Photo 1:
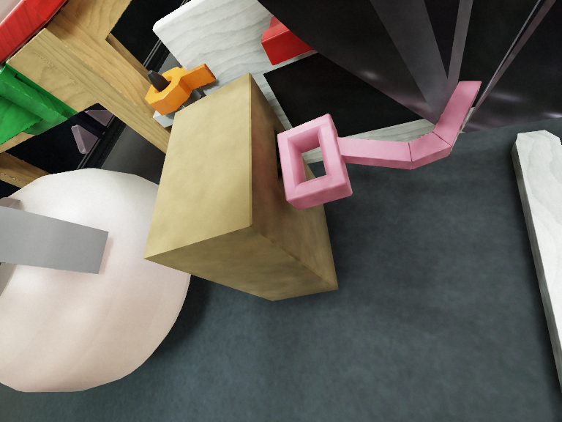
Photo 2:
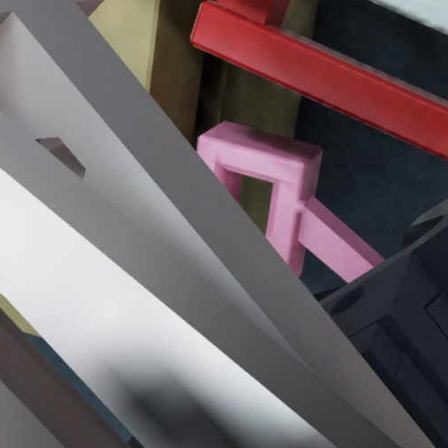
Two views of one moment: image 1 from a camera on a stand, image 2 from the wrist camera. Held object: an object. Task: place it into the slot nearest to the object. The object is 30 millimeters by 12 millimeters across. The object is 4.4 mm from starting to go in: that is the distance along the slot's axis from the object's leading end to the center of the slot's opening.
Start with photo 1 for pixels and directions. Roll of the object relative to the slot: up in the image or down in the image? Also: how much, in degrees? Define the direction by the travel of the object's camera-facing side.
Down, 9°
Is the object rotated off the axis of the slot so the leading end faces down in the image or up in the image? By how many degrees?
Up, 1°
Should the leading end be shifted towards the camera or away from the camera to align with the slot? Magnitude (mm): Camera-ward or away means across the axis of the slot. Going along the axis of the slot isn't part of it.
Away, 14.7 mm
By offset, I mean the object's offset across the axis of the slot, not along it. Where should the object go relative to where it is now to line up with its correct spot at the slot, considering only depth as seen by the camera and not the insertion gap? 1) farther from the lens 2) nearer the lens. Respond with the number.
1
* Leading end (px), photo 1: [286, 172]
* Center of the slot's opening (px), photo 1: [282, 161]
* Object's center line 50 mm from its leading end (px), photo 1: [425, 123]
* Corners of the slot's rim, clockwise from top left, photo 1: [274, 128], [286, 145], [291, 196], [278, 181]
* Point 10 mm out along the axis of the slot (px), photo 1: [303, 153]
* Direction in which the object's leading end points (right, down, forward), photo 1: [-0.90, 0.26, 0.35]
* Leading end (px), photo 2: [203, 195]
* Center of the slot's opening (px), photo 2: [207, 122]
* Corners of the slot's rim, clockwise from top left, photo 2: [205, 46], [231, 47], [210, 187], [184, 198]
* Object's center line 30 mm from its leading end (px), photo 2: [341, 235]
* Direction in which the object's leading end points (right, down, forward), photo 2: [-0.95, -0.28, 0.14]
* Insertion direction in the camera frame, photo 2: [-0.95, -0.26, 0.16]
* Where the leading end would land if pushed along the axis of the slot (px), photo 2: [183, 190]
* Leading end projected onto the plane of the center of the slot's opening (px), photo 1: [276, 176]
